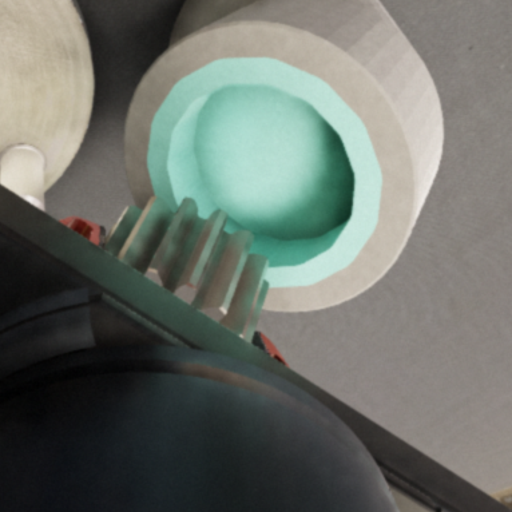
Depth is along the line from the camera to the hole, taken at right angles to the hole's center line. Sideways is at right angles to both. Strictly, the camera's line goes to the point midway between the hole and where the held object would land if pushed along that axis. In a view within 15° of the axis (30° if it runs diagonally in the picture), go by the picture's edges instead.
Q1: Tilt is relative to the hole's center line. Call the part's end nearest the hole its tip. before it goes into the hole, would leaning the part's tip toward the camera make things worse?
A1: yes
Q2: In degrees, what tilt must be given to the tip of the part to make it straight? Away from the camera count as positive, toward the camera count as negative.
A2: +5°
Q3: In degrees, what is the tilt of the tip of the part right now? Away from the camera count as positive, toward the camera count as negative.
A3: -5°
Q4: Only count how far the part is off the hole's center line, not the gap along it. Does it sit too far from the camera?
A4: Yes.
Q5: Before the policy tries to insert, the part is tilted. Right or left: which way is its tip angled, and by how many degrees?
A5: Left, 14 degrees
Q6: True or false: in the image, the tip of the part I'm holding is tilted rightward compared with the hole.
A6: False
